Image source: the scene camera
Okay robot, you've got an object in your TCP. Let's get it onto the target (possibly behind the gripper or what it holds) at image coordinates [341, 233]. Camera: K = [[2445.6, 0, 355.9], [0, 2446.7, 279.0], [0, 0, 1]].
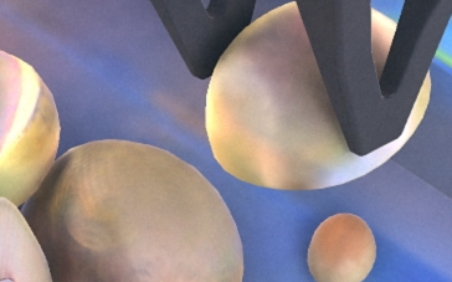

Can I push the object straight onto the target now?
Not yet. Tilt the object's tail end 14 degrees right and 6 degrees towards the camera, pivoting on its bottom. Shift the object 5 mm right. Then push it straight on.
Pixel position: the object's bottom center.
(319, 108)
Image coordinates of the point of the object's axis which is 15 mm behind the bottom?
(303, 64)
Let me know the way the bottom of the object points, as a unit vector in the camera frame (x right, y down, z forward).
[0.24, 0.65, 0.72]
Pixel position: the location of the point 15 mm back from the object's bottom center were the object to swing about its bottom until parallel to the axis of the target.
(318, 67)
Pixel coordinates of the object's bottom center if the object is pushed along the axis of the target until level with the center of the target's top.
(323, 239)
